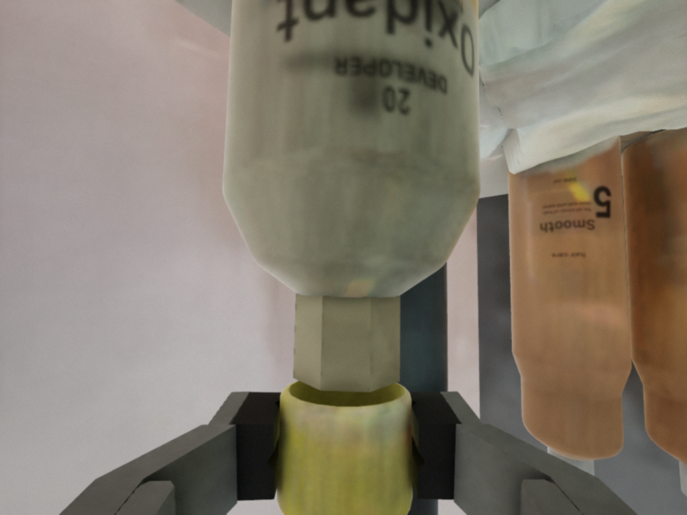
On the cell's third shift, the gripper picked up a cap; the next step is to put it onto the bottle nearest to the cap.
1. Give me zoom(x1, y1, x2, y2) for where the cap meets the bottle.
zoom(220, 275, 460, 515)
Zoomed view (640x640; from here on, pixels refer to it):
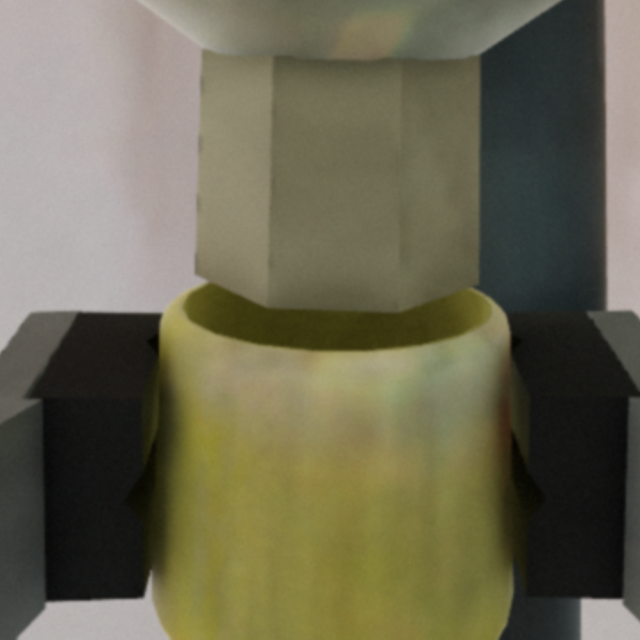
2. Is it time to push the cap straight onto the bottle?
No. Swing the cap's back end 5.0° away from the camera, pivoting on its leading end. Then guide it straight on.
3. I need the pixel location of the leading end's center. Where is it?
[334, 301]
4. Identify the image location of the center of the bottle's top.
[338, 261]
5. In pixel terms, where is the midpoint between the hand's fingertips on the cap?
[332, 369]
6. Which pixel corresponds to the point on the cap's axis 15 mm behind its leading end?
[333, 465]
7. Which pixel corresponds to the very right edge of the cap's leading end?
[506, 303]
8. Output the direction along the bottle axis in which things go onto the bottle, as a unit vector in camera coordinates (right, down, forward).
[0.02, -1.00, 0.07]
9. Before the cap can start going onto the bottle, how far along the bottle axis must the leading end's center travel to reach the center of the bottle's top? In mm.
3.8 mm
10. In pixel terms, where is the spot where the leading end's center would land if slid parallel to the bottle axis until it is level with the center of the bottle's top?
[335, 262]
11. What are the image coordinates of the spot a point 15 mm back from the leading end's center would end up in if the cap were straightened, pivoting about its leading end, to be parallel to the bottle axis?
[332, 458]
